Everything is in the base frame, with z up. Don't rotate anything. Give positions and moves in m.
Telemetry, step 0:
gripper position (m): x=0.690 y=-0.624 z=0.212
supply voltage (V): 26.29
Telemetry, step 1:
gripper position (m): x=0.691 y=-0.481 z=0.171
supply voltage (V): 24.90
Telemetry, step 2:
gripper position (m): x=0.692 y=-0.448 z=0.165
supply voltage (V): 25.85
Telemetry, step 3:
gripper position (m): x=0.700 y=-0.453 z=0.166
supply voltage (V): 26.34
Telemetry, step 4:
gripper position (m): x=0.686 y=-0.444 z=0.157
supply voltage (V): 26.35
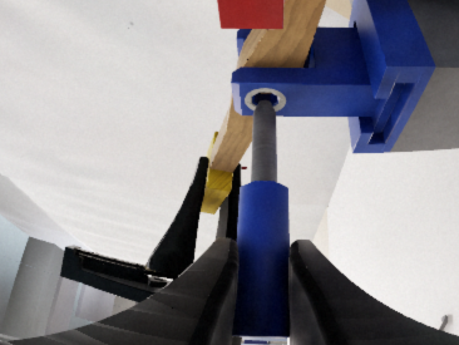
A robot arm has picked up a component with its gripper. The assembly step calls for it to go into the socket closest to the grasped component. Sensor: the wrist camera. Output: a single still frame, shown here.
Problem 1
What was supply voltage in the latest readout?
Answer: 26.35 V
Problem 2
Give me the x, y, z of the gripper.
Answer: x=0.686 y=-0.444 z=0.157
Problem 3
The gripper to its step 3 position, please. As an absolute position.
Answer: x=0.700 y=-0.453 z=0.166
